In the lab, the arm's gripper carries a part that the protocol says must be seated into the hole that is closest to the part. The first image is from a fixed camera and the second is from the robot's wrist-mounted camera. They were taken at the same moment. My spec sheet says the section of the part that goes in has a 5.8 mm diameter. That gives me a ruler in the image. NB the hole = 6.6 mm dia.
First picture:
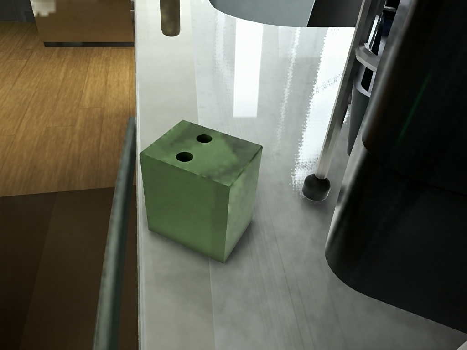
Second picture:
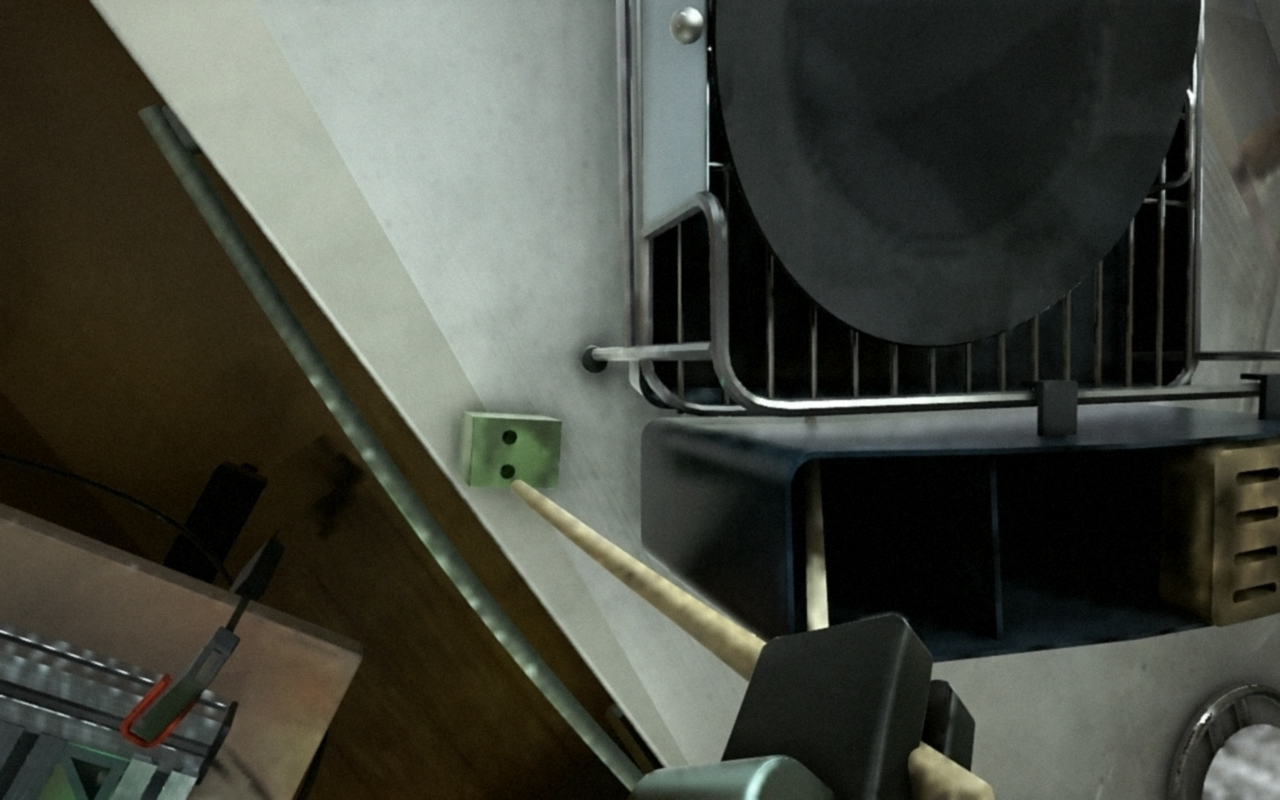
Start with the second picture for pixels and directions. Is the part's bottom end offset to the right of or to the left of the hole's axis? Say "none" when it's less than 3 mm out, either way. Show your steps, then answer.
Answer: Leading end at (517, 486), hole at (507, 471)
Gap along the axis ≈ 45.5 mm
Pushed straight in, it lands at (498, 472)
Its miss has a component of 8.8 px to the left
Scale that way ≈ 2.27 px/mm
Offset = 8.8 / 2.27 = 3.9 mm
Final answer: Left
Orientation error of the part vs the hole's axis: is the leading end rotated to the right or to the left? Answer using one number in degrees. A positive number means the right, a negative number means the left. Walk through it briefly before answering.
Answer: Leading end at (517, 486)
50 mm back along its center line: (546, 507)
If it were straight, that would be at (544, 508)
The difference has a component of 1.4 px to the right
At about 3.03 px/mm, that's 1.4 / 3.03 = 0.5 mm
Its tail end leans asin(0.5 / 50) = 1° that way, so its leading end points to the left
Final answer: -1
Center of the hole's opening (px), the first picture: (184, 156)
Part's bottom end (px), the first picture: (171, 34)
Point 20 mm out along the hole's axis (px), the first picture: (183, 111)
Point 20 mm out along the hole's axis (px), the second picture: (515, 477)
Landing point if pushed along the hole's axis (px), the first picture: (175, 154)
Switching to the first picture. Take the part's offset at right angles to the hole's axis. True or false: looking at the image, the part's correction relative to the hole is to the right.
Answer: True
